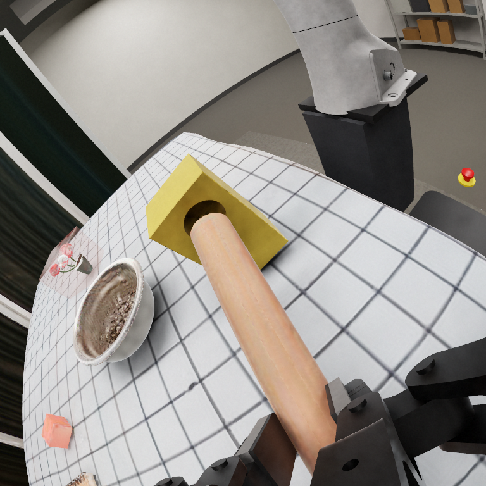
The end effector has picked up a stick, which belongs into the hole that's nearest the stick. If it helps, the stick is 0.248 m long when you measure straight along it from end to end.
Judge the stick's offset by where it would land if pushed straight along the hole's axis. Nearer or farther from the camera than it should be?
nearer

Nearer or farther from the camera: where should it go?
farther

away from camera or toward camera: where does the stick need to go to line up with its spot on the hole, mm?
away from camera, 6.4 mm

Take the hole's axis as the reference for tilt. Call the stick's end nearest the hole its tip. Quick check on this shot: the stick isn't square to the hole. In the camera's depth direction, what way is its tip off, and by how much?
Toward the camera, 13°

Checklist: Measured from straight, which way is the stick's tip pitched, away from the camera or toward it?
The tip is pitched 13° toward the camera.

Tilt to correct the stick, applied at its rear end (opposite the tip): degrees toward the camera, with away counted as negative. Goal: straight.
13°
